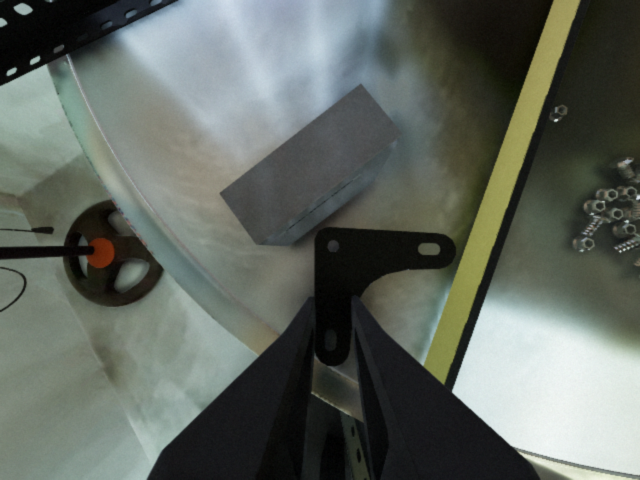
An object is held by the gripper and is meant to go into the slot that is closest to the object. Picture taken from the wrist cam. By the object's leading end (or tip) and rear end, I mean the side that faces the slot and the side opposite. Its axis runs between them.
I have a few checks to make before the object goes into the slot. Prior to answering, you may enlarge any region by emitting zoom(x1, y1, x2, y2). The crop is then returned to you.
zoom(250, 90, 490, 330)
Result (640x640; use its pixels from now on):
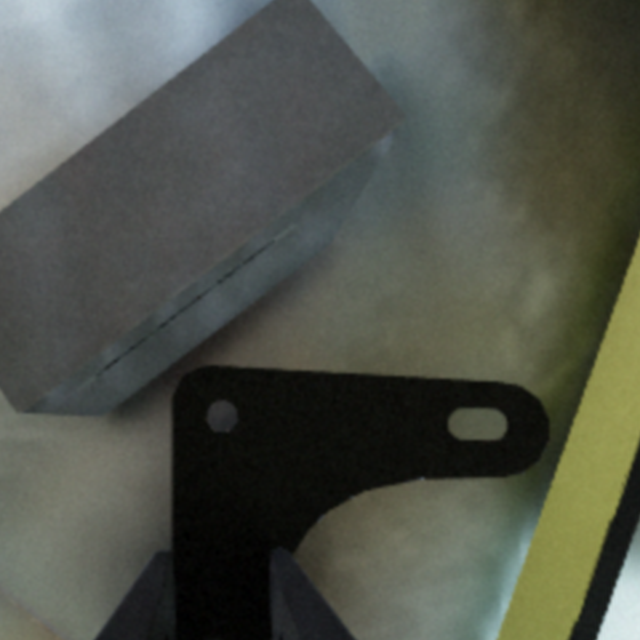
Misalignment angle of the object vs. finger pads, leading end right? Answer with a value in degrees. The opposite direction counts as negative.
-41.8
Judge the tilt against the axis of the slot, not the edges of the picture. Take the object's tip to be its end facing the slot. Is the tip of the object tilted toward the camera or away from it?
toward
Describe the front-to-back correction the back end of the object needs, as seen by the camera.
Leaning toward the camera
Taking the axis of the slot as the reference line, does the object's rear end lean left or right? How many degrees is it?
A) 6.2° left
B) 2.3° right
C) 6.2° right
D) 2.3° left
C
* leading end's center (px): (183, 375)
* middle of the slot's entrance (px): (185, 308)
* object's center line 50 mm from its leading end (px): (355, 557)
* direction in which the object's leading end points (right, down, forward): [-0.68, -0.73, 0.05]
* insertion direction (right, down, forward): [-0.60, -0.80, 0.07]
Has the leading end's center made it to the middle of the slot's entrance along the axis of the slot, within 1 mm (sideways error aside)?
no
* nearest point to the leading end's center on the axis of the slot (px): (217, 350)
